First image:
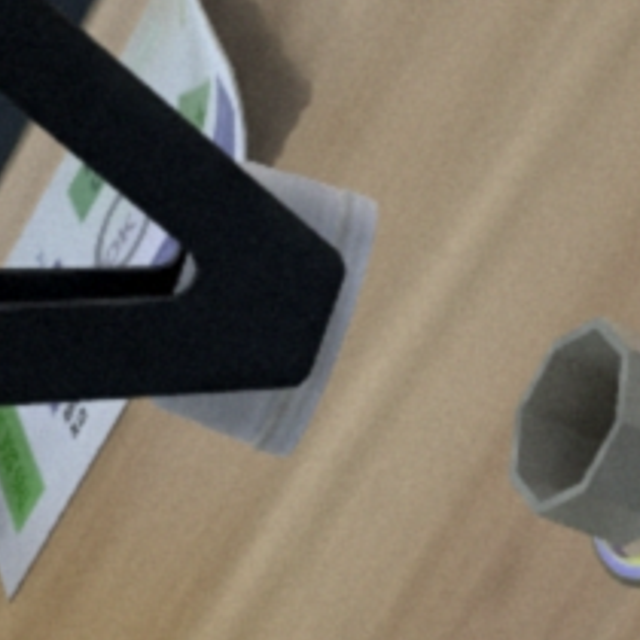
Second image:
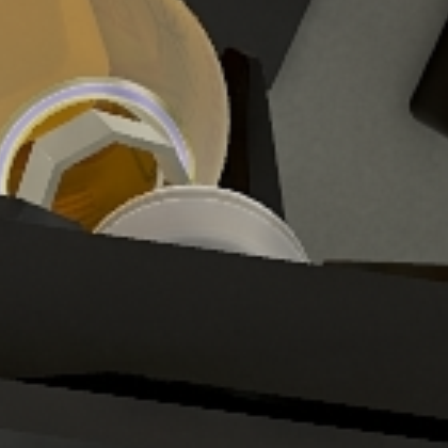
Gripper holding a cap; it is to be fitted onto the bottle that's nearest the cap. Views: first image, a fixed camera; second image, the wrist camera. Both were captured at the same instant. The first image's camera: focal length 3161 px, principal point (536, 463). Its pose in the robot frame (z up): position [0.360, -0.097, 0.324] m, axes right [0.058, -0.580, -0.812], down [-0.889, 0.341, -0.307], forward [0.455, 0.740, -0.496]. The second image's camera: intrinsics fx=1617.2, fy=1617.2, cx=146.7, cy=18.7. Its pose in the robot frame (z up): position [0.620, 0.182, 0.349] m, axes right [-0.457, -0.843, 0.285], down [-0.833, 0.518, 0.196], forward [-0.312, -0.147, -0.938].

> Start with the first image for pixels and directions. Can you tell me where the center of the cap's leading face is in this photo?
(328, 329)

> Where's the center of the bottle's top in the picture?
(567, 415)

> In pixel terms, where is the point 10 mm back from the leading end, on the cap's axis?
(242, 298)

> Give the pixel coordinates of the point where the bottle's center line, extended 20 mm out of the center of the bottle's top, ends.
(422, 358)

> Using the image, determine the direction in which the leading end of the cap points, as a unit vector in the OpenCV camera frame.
[0.92, 0.32, 0.20]

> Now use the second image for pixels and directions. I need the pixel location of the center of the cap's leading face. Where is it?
(192, 303)

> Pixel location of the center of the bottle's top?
(118, 214)

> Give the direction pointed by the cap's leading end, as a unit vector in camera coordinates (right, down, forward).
[0.03, -0.21, 0.98]

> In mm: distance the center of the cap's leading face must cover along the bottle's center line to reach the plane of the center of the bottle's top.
32.2 mm

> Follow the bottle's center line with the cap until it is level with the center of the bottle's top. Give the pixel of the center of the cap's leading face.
(120, 219)

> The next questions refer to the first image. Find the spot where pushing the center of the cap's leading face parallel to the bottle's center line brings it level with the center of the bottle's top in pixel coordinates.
(566, 421)

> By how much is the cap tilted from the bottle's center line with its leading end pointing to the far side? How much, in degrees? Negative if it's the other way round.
-18
